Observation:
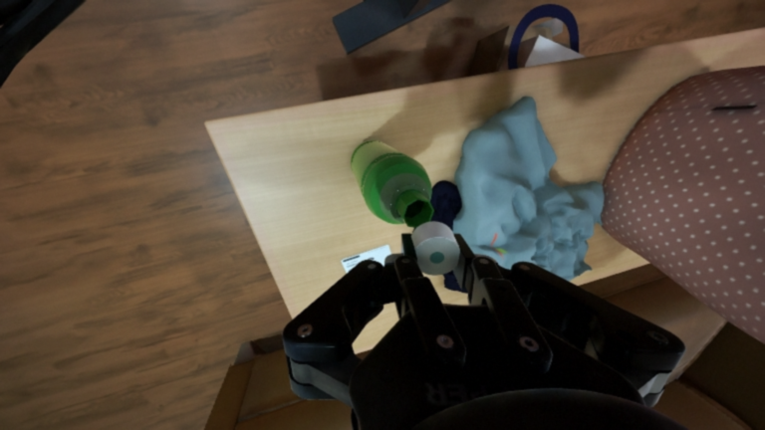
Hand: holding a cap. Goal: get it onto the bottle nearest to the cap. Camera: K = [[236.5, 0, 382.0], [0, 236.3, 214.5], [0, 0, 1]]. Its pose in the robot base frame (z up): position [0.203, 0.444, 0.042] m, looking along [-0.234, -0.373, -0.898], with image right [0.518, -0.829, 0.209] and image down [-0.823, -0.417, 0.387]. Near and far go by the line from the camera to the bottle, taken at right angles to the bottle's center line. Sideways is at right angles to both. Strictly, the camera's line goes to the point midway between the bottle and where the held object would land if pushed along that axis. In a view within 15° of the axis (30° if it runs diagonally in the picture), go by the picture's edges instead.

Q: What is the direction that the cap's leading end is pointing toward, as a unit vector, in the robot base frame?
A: [0.18, -0.16, -0.97]
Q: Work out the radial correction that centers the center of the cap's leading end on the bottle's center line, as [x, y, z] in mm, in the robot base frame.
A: [8.9, 11.5, 0.0]
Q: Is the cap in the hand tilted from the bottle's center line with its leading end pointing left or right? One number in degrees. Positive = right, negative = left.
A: 13.0
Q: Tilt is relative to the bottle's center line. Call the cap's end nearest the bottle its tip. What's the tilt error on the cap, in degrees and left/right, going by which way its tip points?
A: 13.0° right
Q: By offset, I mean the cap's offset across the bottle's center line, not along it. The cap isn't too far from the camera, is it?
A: Yes, it is.
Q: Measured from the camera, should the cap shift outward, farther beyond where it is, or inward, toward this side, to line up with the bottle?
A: Inward
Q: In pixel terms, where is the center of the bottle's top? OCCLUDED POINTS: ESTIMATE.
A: (418, 213)
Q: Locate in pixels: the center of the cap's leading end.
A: (431, 239)
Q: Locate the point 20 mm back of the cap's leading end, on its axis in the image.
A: (436, 257)
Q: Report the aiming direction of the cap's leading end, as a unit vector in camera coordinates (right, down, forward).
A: [0.02, -0.46, 0.89]
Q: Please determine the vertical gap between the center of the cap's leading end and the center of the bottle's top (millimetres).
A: 15.8 mm
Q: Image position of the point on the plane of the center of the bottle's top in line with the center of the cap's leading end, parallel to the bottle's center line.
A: (423, 229)
